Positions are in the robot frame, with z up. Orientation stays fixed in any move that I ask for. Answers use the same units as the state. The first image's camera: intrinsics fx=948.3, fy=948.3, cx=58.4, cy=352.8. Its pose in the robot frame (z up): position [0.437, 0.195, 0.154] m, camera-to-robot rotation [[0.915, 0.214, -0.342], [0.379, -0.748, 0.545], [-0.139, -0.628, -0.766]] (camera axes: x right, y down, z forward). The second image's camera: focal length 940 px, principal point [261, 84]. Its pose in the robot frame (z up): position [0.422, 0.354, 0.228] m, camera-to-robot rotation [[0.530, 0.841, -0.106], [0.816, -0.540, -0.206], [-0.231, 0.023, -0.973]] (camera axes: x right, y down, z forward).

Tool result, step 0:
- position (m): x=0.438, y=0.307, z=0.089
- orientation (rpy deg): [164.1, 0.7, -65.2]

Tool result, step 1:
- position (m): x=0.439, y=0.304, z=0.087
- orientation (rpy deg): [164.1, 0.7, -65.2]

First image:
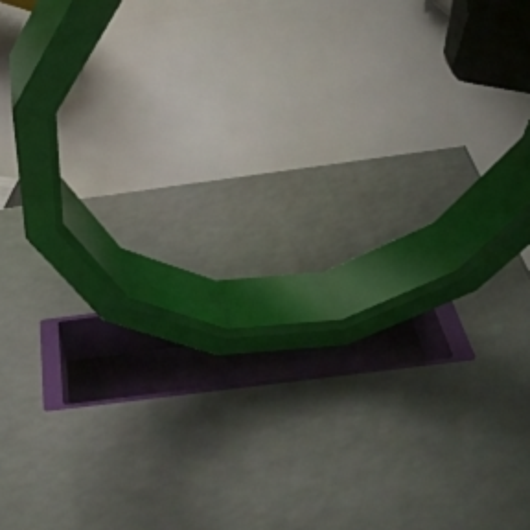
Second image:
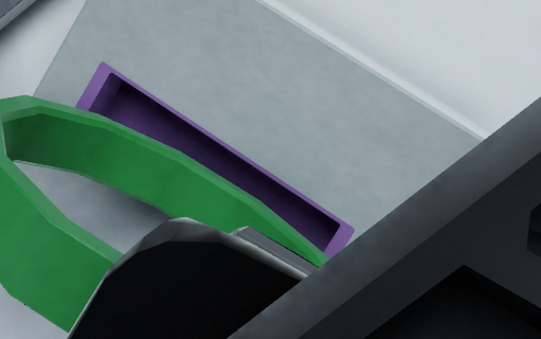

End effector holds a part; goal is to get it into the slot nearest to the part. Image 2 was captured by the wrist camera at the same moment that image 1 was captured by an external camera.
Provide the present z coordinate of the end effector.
0.087

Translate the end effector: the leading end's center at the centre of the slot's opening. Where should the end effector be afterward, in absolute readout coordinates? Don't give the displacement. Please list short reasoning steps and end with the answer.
Now at x=0.439, y=0.304, z=0.087
Move by x=-0.004, y=0.000, z=-0.005
x: 0.439 - 0.004 = 0.435
y: 0.304 + 0.000 = 0.304
z: 0.087 - 0.005 = 0.082
=> x=0.435, y=0.304, z=0.082

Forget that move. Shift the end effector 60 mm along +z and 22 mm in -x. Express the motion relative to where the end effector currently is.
x=-0.022, y=0.000, z=0.060

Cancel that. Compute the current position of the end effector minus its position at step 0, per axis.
x=0.001, y=-0.003, z=-0.002
